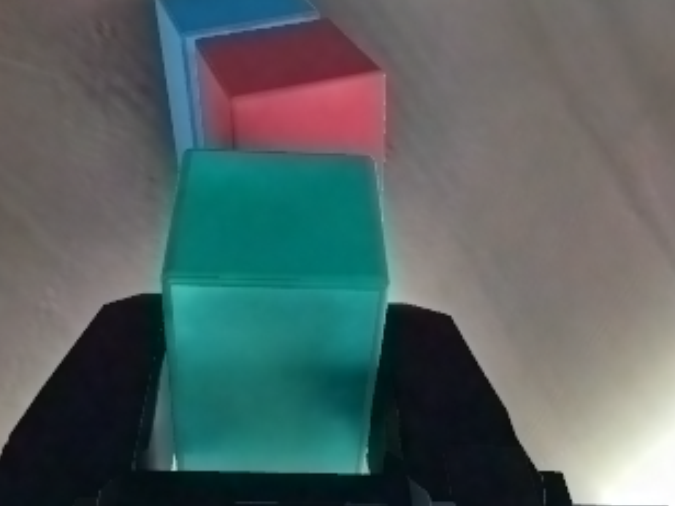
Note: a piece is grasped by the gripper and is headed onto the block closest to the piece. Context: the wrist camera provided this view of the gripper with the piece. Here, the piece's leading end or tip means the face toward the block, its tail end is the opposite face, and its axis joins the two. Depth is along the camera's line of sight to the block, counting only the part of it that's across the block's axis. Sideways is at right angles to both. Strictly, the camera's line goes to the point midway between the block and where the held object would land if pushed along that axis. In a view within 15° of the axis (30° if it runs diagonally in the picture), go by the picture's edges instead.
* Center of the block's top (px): [315, 226]
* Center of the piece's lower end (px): [275, 284]
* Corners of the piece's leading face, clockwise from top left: [181, 144], [376, 150], [349, 394], [195, 391]
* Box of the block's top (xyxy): [230, 69, 391, 365]
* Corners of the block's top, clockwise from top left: [230, 96], [391, 69], [383, 331], [248, 365]
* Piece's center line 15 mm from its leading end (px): [273, 353]
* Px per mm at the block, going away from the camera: 4.2
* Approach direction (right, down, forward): [-0.33, -0.47, 0.82]
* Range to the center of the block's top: 17.4 cm
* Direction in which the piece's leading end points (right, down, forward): [-0.01, -0.63, 0.78]
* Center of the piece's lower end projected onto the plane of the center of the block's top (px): [251, 238]
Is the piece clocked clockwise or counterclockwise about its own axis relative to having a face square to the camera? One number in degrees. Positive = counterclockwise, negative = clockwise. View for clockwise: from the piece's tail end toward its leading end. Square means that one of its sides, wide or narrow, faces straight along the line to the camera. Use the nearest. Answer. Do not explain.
0
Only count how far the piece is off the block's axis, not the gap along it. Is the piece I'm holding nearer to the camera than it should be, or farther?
It's nearer than it should be.
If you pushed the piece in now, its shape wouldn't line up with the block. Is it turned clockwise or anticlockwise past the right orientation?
It's turned clockwise past it.
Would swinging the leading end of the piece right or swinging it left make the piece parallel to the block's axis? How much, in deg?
21° left
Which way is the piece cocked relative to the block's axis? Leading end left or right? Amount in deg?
21° right
